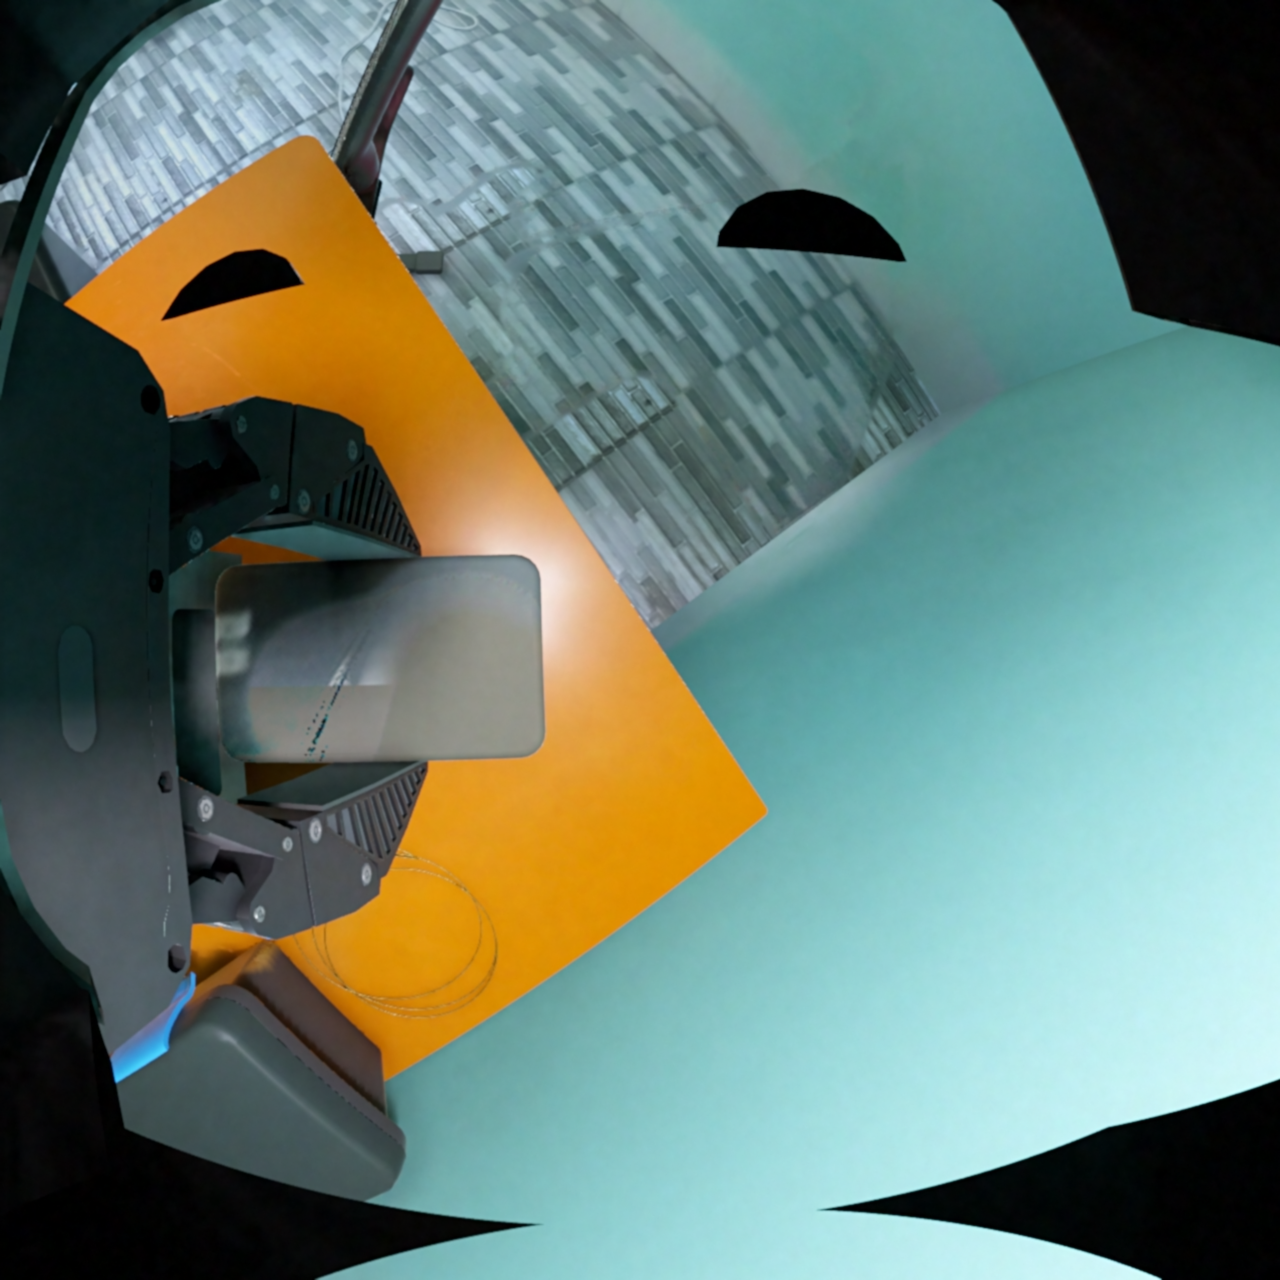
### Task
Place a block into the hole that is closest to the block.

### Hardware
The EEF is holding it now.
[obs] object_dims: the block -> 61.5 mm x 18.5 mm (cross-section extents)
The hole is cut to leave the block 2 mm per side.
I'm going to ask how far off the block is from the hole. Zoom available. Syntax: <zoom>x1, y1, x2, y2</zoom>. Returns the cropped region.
<zoom>90, 410, 680, 1000</zoom>
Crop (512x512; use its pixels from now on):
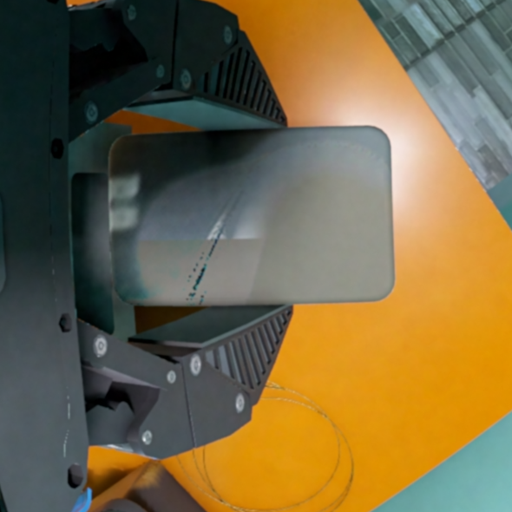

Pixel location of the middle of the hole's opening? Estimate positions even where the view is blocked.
(91, 258)

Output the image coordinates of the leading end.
(117, 220)

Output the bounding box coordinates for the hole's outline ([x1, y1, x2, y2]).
[71, 172, 115, 347]

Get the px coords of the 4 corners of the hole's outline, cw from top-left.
(71, 172), (109, 172), (115, 334), (79, 347)

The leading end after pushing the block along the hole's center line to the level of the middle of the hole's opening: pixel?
(92, 218)

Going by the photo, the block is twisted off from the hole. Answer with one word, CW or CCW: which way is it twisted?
CW

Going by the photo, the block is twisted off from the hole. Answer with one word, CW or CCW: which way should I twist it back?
CCW

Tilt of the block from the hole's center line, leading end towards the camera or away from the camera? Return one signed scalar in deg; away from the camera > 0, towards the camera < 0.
-15

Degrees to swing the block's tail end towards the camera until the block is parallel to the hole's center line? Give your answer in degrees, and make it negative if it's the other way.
+15

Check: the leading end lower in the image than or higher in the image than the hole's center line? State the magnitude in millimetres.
higher, 15.3 mm

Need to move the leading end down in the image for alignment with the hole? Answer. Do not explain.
yes

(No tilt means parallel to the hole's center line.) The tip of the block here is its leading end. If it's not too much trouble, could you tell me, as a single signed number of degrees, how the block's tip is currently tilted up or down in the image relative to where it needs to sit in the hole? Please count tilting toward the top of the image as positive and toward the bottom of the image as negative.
-5°
